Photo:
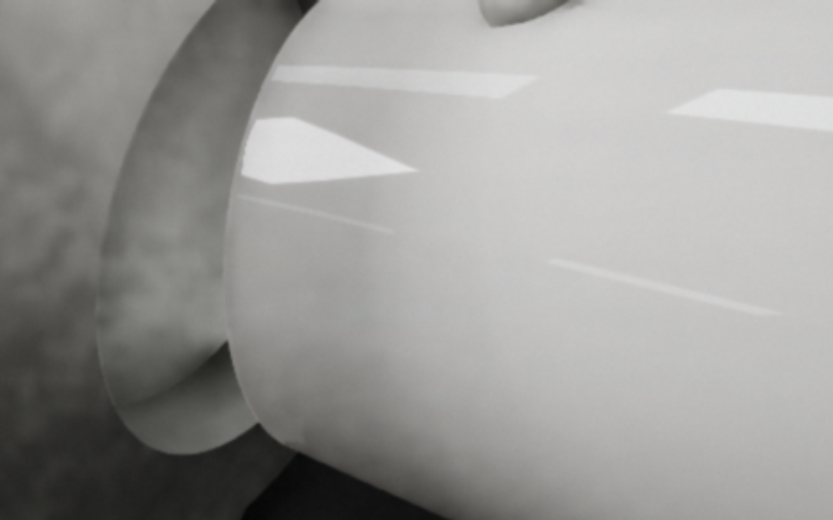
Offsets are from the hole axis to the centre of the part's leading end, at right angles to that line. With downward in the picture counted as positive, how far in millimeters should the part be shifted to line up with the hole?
+3.8 mm

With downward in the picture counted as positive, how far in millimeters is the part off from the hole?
-3.8 mm

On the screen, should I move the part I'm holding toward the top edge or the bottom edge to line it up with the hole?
bottom

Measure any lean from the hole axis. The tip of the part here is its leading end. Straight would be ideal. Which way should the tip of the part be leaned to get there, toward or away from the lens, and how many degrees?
Toward the lens, 4°

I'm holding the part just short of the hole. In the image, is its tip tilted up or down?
Down

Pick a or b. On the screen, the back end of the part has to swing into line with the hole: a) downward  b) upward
a

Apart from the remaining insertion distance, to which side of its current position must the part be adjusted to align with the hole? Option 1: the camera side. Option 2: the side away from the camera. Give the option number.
1

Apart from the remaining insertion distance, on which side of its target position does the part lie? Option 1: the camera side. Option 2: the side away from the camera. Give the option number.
2

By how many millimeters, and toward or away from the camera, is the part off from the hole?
5.1 mm away from the camera.
